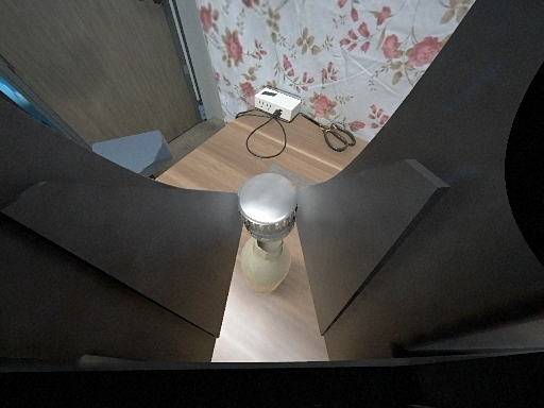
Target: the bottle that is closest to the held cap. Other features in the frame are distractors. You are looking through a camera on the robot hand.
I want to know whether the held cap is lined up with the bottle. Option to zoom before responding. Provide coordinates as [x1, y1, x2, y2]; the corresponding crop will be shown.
[220, 160, 340, 280]
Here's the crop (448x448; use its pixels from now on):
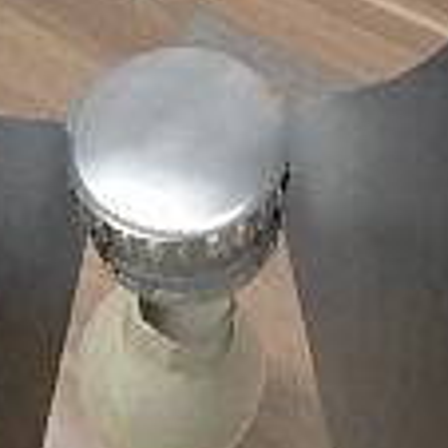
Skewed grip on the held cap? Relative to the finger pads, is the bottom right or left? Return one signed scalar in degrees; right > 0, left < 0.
-1
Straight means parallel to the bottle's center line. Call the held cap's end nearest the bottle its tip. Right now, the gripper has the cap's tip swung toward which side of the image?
Right
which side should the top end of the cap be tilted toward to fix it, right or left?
right
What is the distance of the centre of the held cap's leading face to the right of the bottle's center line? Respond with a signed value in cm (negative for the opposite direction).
-0.1
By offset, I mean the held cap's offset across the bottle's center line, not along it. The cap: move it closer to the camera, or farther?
Farther
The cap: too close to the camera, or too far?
Too close
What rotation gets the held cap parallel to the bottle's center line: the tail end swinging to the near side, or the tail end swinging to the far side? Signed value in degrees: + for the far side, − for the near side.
3
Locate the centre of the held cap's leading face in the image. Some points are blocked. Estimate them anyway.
(187, 218)
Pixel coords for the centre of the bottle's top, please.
(183, 294)
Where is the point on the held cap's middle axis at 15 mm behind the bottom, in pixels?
(181, 178)
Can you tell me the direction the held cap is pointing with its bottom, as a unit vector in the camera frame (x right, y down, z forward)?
[0.05, 0.50, 0.87]
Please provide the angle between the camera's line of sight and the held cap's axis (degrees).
25
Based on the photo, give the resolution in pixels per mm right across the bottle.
3.9
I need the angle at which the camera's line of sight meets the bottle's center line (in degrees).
21
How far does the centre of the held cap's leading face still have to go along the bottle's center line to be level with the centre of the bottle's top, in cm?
Unclear at this size: roughly 4 to 5.8 cm. A closer look would settle it.
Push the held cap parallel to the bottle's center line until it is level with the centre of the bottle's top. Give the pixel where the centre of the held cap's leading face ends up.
(174, 317)
